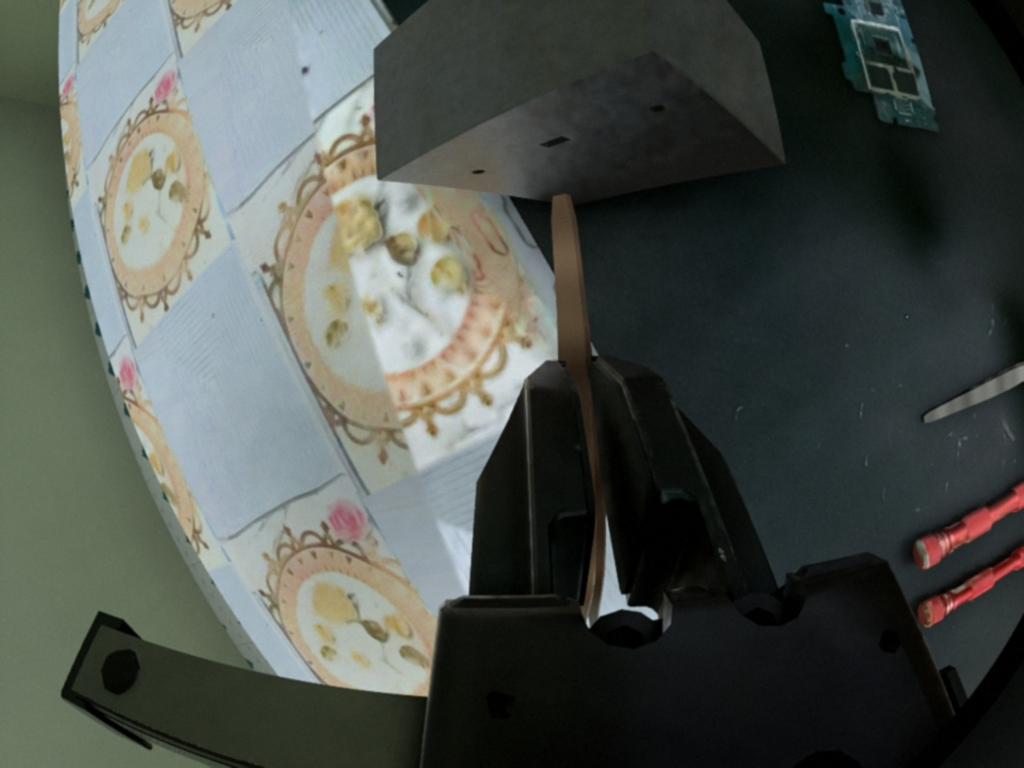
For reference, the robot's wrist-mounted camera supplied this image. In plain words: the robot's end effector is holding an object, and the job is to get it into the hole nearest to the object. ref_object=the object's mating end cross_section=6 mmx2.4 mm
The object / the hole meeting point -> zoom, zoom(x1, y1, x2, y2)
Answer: zoom(420, 110, 670, 360)
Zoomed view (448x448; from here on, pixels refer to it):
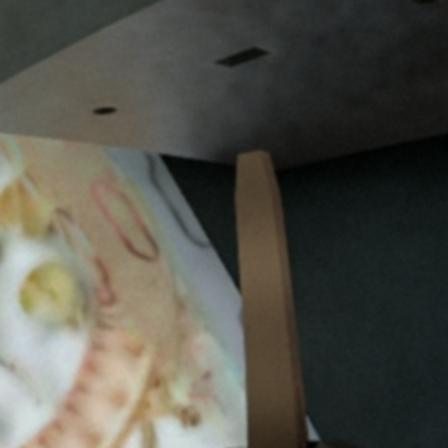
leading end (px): (253, 153)
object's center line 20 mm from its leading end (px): (268, 307)
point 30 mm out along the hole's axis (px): (265, 282)
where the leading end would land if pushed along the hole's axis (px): (243, 59)
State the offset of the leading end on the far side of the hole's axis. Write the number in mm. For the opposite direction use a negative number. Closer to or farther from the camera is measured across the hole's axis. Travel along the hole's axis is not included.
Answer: 0.9
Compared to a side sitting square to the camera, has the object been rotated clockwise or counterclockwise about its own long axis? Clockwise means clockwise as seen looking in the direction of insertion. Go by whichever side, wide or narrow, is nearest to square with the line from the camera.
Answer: counterclockwise
